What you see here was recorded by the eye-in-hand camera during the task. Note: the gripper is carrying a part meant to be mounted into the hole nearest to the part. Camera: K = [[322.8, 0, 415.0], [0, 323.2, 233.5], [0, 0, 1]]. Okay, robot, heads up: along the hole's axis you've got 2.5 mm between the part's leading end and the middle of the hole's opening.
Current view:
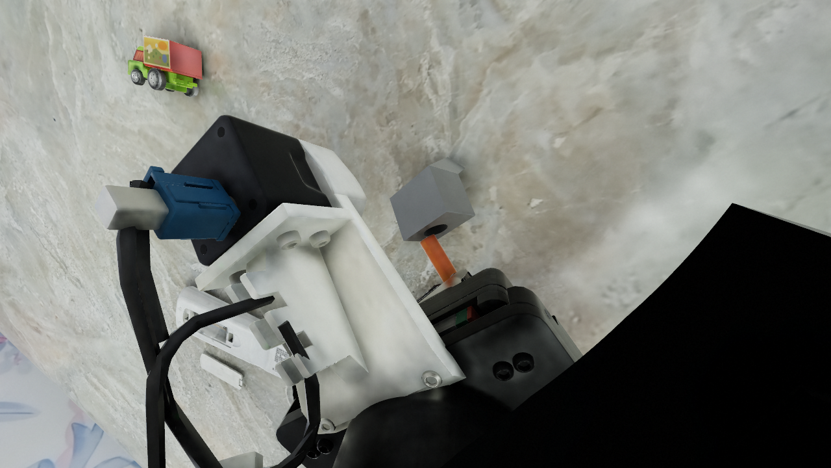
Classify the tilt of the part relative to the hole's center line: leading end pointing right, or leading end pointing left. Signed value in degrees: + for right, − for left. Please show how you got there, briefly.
Leading end at [426, 237]
20 mm back along its center line: [443, 265]
If it were straight, that would be at [437, 268]
The difference has a component of 6.5 px right
At about 1.67 px/mm, that's 6.5 / 1.67 = 3.9 mm
Its tail end leans asin(3.9 / 20) = 11° that way, so its leading end points left
So: -11

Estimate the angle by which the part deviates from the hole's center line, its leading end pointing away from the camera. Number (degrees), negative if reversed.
-14
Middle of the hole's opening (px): [435, 230]
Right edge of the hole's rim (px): [447, 226]
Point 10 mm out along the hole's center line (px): [441, 245]
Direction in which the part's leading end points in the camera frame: [-0.51, -0.85, 0.10]
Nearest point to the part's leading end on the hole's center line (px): [437, 233]
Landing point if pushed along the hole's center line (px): [425, 234]
